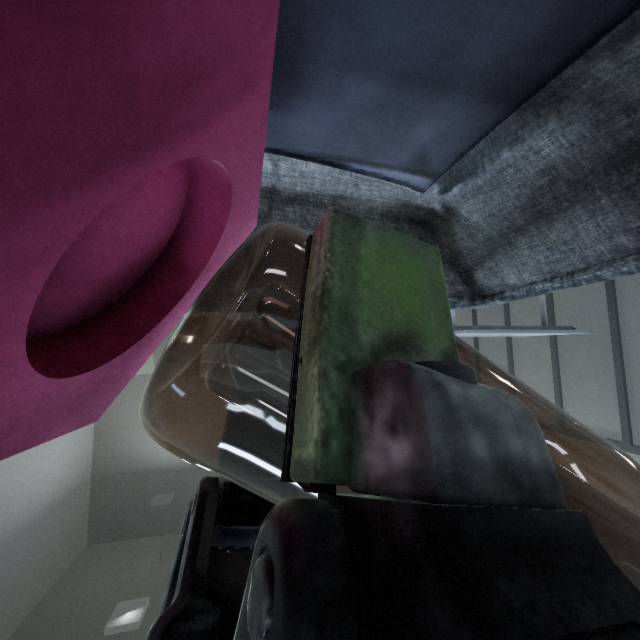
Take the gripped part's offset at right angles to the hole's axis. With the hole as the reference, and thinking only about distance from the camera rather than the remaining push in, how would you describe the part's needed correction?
Further from the camera
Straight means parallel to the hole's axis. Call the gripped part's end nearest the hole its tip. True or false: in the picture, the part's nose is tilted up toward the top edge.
False
